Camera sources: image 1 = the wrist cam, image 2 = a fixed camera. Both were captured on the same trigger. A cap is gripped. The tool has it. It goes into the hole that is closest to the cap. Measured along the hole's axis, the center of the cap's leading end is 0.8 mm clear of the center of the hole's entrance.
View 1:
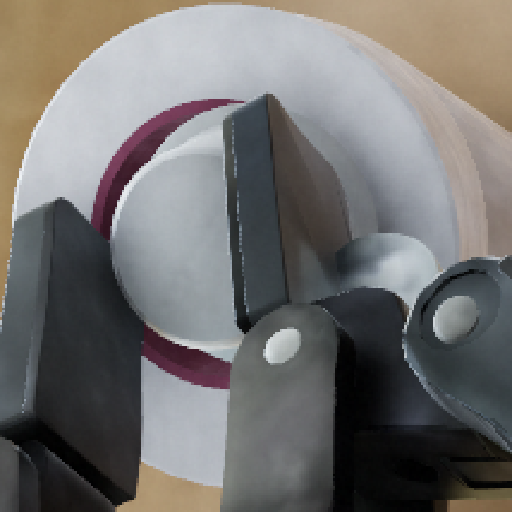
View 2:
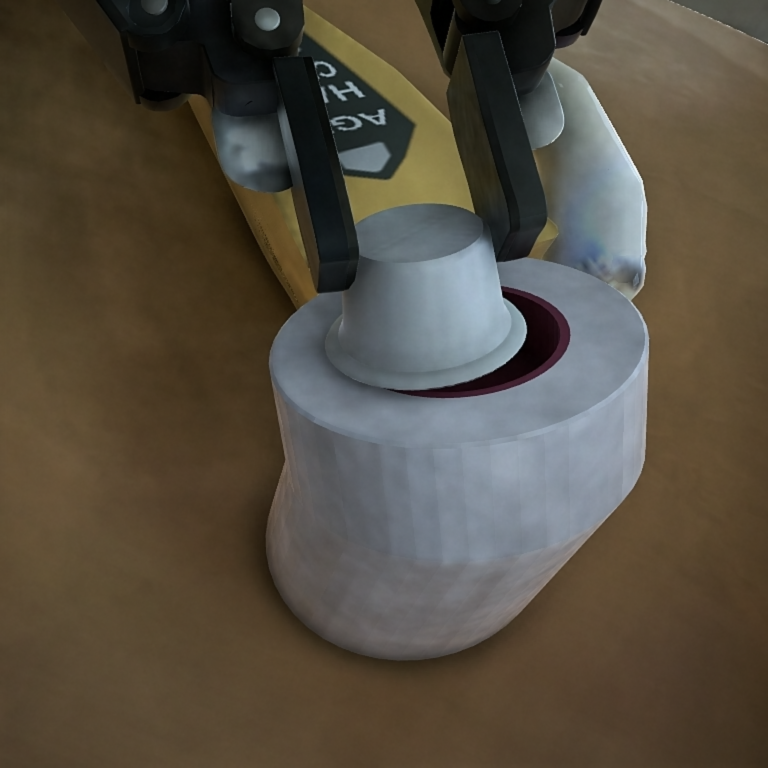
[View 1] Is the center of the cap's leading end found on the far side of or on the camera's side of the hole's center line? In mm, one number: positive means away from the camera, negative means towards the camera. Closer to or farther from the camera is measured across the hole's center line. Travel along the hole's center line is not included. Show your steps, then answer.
View 1: leading end at [251, 232], hole at [218, 242]
View 2: leading end at [425, 336], hole at [455, 336]
Let g be the gap along the axis, d the offset away from view 1's camera, and s the offset downward in view 1
s ≈ 0.0 mm
In view 1 it looks -5.2 mm out along the axis: 0.36 g + 0.93 d = -5.2
In view 2 it looks 0.3 mm out along the axis: 0.87 g + 0.05 d + 0.5 s = 0.3
Solving: g = 0.7 mm, d = -5.9 mm
So: -5.9
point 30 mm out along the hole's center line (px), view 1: [139, 265]
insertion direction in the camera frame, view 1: [0.39, 0.07, 0.92]
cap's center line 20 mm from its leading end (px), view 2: [415, 243]
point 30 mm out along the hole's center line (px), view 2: [445, 191]
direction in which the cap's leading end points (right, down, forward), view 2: [0.11, 0.84, 0.53]
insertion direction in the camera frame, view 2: [0.10, 0.84, 0.53]
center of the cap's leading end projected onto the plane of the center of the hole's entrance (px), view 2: [425, 340]
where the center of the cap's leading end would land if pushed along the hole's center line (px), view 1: [253, 232]
